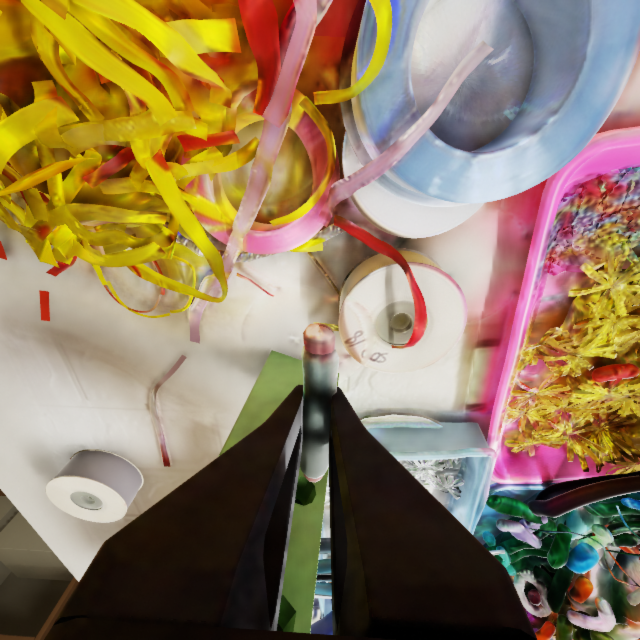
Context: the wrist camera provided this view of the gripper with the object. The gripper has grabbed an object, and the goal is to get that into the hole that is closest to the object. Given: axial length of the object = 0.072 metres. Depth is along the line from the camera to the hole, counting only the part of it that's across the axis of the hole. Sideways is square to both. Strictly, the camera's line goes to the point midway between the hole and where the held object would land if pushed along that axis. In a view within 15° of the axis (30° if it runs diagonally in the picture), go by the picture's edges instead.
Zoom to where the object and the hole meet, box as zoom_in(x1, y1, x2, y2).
zoom_in(240, 370, 410, 540)
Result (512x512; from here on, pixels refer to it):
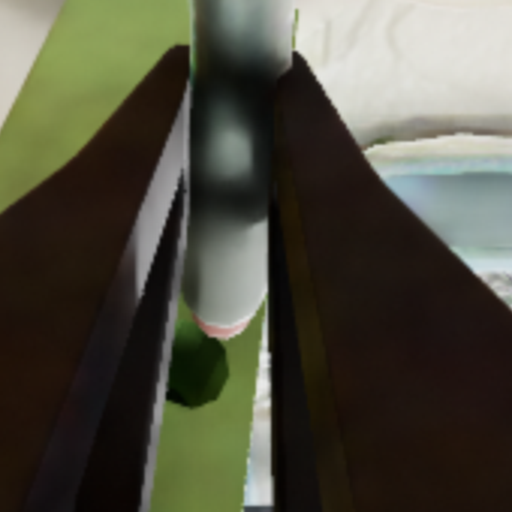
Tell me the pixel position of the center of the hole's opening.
[188, 362]
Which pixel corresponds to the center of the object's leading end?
[221, 320]
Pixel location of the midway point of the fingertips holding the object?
[234, 86]
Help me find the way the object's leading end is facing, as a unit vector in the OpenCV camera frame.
[-0.04, 0.89, 0.45]
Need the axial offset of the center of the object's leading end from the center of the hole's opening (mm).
10.8 mm
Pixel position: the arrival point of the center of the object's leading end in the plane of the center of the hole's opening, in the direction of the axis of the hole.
[199, 363]
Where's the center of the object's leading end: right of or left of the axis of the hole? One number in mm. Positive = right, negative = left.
1.5
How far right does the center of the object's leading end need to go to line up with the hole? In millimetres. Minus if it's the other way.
-1.5
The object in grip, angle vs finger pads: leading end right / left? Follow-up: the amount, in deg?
Left, 0.4°
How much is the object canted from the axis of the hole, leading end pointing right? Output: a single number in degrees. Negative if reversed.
15.3
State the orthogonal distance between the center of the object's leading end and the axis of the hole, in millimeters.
1.7 mm
